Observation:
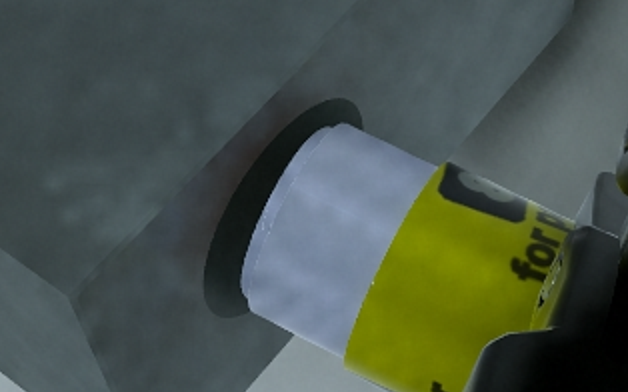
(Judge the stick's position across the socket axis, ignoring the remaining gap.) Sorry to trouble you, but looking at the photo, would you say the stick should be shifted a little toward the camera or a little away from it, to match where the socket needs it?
away

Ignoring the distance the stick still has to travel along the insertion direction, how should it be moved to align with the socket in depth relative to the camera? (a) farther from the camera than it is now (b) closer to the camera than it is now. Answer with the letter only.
a

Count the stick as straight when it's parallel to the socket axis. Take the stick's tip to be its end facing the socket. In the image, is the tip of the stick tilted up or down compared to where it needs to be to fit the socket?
down

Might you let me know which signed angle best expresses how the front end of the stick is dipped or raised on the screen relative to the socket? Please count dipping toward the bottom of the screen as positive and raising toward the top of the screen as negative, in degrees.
+6.0°

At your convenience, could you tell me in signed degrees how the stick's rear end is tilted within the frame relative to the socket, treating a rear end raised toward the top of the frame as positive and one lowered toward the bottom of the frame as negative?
+6.0°

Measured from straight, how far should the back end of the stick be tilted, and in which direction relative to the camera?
10.4°, toward the camera
